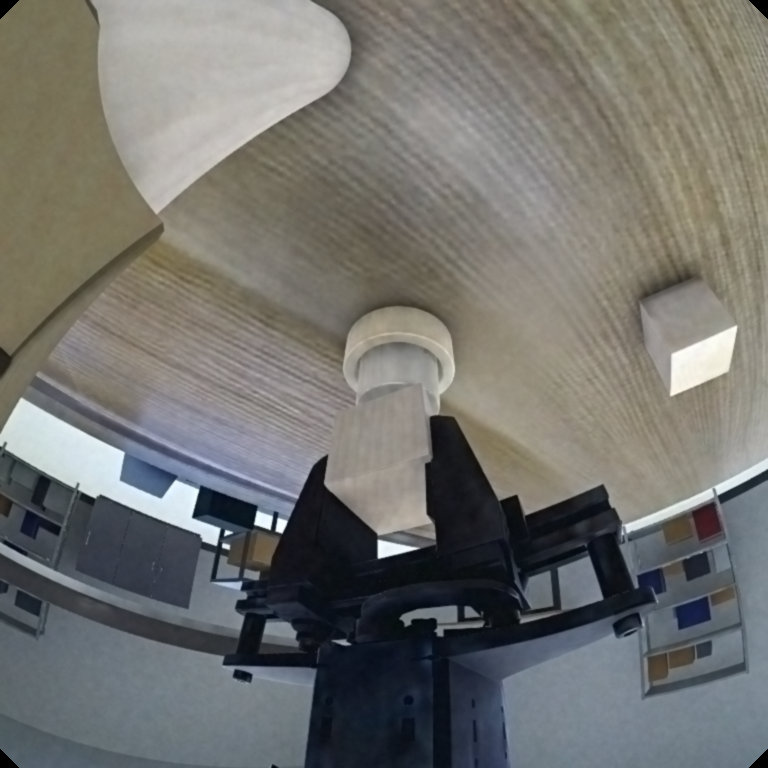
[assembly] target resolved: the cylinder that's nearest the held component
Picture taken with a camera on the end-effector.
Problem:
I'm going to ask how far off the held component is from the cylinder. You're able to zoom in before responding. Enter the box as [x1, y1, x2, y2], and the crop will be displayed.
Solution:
[250, 290, 500, 540]
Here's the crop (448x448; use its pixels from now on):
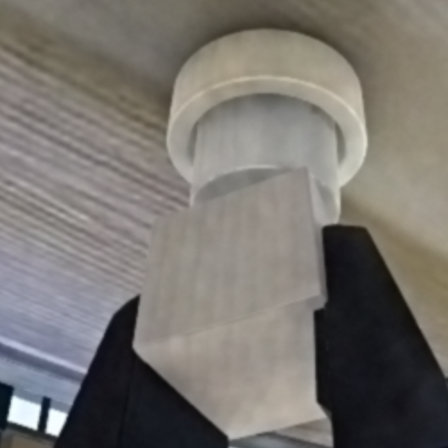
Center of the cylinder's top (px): (264, 214)
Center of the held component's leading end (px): (260, 250)
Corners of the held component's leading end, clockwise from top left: (151, 219), (306, 164), (359, 278), (222, 319)
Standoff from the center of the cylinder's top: 8 mm
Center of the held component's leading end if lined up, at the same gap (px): (263, 252)
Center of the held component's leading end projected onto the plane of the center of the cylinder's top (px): (261, 213)
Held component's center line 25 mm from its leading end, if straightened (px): (256, 377)

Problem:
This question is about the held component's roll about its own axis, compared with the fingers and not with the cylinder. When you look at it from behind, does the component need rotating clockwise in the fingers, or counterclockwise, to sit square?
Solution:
counterclockwise

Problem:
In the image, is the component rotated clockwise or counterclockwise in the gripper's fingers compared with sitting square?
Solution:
clockwise

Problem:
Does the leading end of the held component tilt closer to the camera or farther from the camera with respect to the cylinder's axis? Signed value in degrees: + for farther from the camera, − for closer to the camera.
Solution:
15

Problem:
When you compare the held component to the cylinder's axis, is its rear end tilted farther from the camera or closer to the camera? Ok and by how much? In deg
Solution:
Closer, 15°

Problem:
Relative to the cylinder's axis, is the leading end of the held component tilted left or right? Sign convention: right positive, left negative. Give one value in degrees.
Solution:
-2

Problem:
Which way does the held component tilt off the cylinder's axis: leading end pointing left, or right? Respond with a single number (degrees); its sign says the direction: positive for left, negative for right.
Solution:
2
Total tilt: 16°
